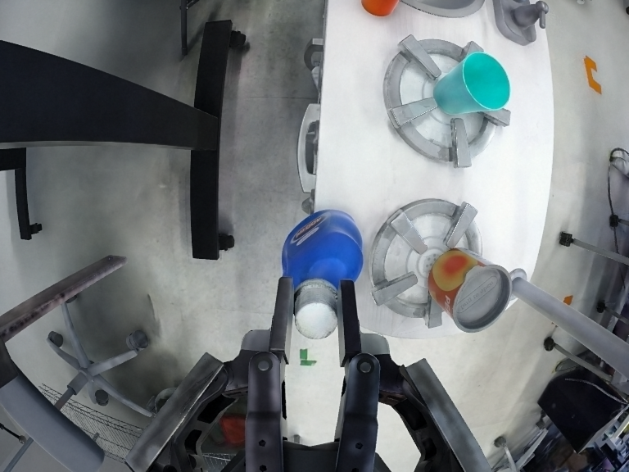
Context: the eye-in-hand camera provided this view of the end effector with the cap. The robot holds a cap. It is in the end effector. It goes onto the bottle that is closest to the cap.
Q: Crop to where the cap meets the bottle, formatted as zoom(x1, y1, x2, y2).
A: zoom(270, 250, 370, 350)
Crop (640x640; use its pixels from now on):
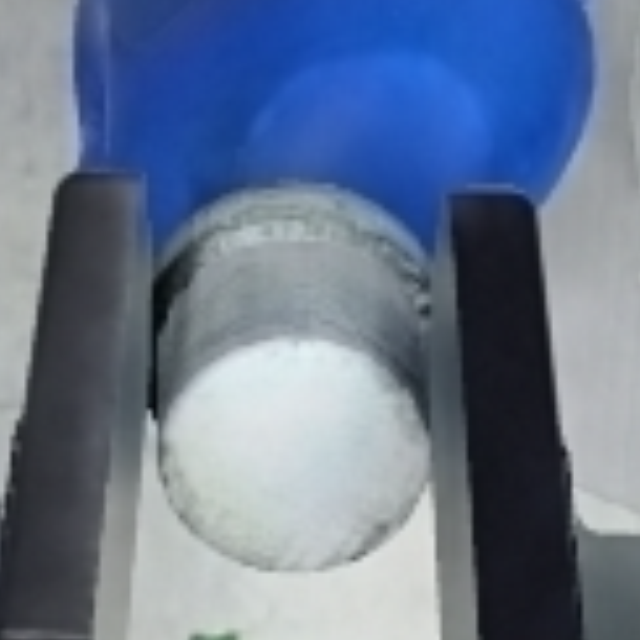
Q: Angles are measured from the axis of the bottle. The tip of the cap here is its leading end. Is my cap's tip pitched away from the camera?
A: Yes.
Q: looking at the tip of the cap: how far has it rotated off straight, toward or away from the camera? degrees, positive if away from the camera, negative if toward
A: +4°
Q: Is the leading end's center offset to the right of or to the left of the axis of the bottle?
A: Left
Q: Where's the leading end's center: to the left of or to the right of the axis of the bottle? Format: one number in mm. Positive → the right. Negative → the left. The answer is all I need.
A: -5.0
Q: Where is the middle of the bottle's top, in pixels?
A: (339, 223)
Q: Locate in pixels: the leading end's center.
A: (292, 321)
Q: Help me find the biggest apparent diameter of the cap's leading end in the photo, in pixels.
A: 304
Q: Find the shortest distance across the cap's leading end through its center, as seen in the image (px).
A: 273
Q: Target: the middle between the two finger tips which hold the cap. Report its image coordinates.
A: (293, 252)
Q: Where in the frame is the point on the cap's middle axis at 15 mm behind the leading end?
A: (293, 401)
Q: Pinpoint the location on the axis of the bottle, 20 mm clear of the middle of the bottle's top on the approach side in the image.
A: (351, 321)
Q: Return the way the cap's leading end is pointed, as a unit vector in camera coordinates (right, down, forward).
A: [0.00, -0.18, 0.98]
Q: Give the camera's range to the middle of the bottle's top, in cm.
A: 16.6 cm
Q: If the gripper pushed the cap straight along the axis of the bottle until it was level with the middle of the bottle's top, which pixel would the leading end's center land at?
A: (286, 221)
